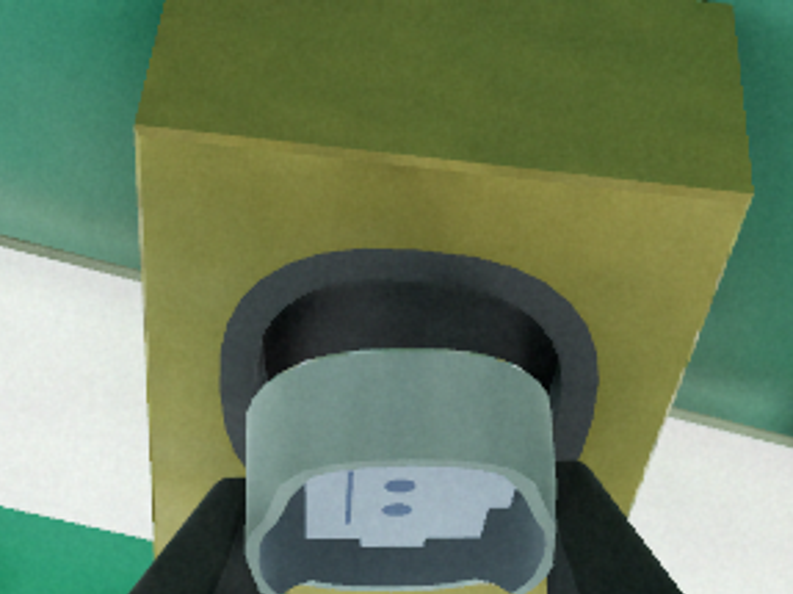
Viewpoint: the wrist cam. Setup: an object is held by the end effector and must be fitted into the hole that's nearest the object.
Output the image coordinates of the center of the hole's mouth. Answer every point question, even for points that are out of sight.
(405, 404)
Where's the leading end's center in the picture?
(396, 427)
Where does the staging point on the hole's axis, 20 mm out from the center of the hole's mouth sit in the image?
(391, 578)
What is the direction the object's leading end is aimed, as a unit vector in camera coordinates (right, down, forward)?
[-0.01, -0.93, 0.37]
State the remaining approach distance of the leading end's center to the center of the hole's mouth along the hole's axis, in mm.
12.4 mm
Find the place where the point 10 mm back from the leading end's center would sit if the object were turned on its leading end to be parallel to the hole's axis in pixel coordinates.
(388, 523)
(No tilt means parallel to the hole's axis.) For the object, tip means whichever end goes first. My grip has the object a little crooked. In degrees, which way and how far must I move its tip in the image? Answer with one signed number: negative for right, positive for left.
-6°
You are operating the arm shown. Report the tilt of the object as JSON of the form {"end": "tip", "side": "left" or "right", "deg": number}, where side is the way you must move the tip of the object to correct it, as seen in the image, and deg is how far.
{"end": "tip", "side": "right", "deg": 6}
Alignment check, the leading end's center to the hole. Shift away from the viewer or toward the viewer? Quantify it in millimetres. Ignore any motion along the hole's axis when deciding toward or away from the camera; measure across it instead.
11.3 mm away
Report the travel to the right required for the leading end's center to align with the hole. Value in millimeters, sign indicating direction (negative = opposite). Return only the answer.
0.6
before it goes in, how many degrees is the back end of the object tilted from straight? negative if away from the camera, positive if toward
-14°
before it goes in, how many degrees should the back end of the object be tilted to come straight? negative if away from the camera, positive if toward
+14°
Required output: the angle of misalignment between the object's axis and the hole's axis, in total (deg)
15
